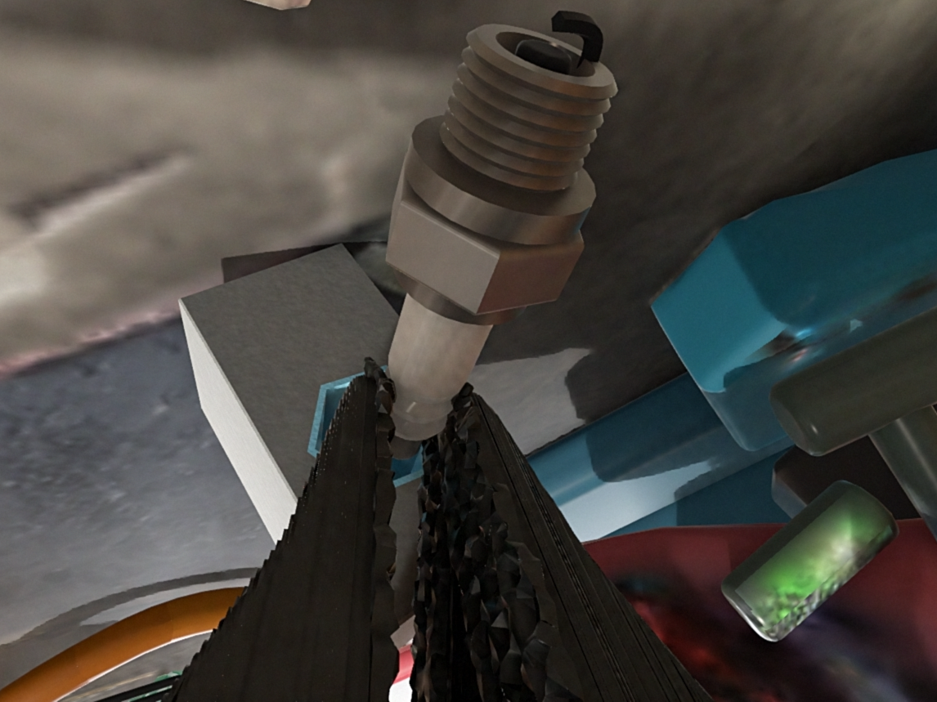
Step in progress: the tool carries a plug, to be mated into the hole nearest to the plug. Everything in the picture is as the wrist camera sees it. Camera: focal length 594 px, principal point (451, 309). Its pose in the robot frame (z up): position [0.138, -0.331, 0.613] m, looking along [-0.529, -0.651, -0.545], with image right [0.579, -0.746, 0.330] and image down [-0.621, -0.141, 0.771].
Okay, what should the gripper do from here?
Tilt the plug's back end 2 deg left and 10 deg toward the camera, pivoting on its leading end. Move the plug 4.1 mm left and 15.0 mm away from the camera. Then guide it straight in.

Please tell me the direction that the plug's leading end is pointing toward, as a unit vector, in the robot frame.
[-0.94, -0.30, 0.14]

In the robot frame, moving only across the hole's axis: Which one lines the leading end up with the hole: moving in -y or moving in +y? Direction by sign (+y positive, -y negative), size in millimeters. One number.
-3.5

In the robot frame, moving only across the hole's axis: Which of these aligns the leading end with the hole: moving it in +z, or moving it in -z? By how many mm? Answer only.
-z, 15.1 mm

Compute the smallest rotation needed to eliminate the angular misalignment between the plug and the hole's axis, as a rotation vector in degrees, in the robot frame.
[3, -7, 7]

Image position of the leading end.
(399, 444)

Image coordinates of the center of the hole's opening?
(378, 426)

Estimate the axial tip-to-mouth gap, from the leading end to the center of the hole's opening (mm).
23.8 mm

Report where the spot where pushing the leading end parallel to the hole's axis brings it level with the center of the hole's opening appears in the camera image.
(379, 505)

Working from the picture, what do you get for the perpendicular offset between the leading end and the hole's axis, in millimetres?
15.6 mm

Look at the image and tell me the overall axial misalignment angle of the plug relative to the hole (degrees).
11 deg
